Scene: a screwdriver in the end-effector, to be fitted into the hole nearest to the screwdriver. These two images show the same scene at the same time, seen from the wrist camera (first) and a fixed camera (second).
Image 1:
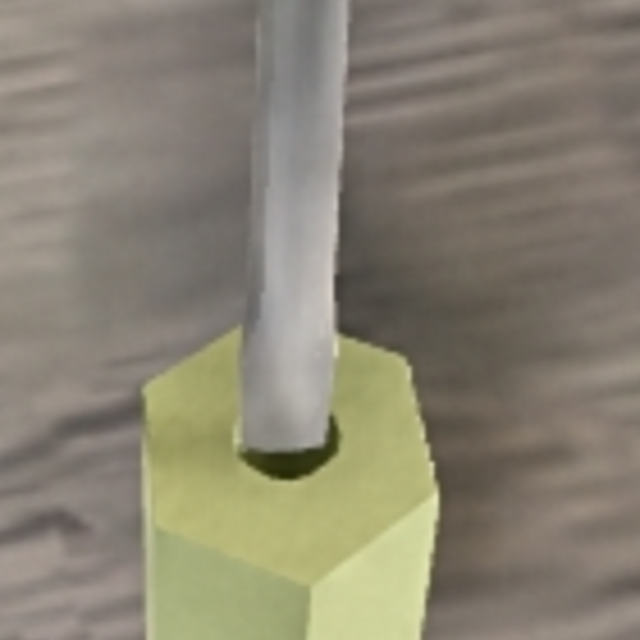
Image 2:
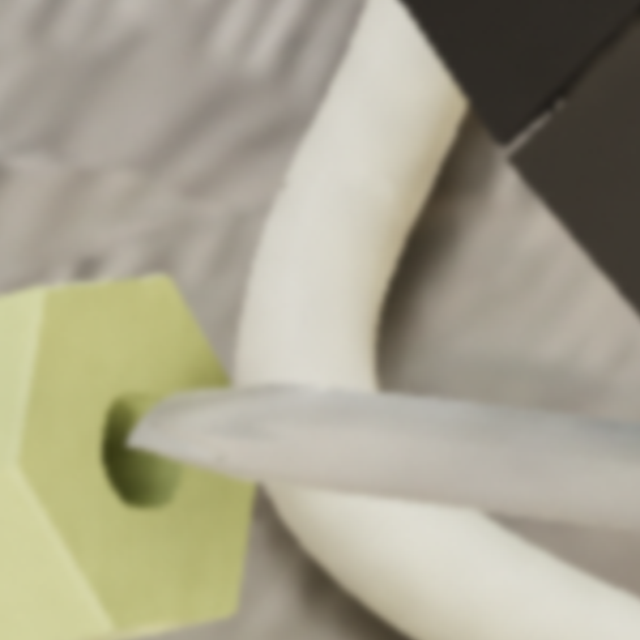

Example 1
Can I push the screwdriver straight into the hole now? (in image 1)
Not yet. Swing the screwdriver's tail end 19° closer to the camera, pivoting on its leading end. Move the screwdriver 1.6 mm farther from the camera. Then push it straight in.
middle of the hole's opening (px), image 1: (287, 437)
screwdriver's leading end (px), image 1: (283, 446)
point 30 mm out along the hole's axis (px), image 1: (305, 117)
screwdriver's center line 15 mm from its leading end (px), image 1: (293, 245)
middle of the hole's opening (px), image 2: (142, 450)
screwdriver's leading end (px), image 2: (150, 417)
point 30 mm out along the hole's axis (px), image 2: (577, 340)
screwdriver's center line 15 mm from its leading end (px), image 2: (388, 446)
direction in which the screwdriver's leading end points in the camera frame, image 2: [-0.86, -0.12, 0.50]
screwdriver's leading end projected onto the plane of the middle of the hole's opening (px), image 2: (133, 422)
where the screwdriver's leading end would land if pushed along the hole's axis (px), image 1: (282, 457)

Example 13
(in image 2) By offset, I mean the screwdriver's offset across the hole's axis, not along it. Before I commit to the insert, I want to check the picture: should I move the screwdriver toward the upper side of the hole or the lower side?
Move it toward the lower side in the picture.
